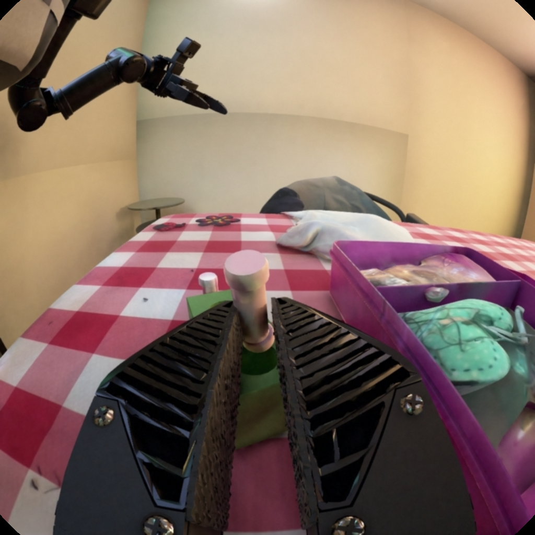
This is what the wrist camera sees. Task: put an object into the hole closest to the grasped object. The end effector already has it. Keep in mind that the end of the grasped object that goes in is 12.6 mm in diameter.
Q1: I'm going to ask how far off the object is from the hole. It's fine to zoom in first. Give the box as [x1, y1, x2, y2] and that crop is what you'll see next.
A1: [160, 190, 380, 410]
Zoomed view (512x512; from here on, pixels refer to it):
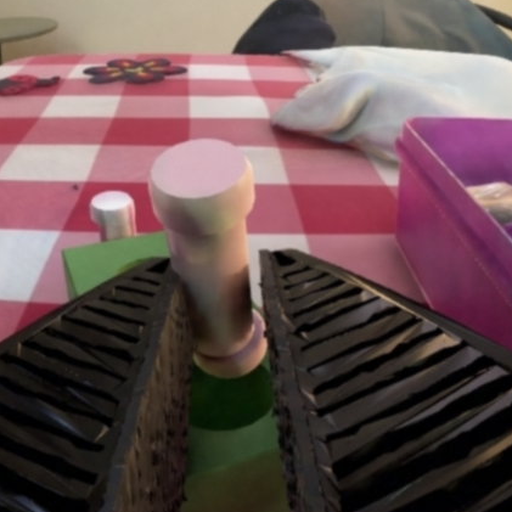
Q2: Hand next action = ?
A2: Swing the object's upper end 6° to the right and 15° further from the camera, pivoting on its leading end. Shift the object 7.3 mm nearer to the camera. Then slide it straight in.
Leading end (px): (229, 350)
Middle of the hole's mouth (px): (220, 389)
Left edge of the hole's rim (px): (162, 387)
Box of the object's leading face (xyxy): [192, 320, 267, 382]
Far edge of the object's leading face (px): (228, 320)
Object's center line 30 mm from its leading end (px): (209, 221)
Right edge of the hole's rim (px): (277, 389)
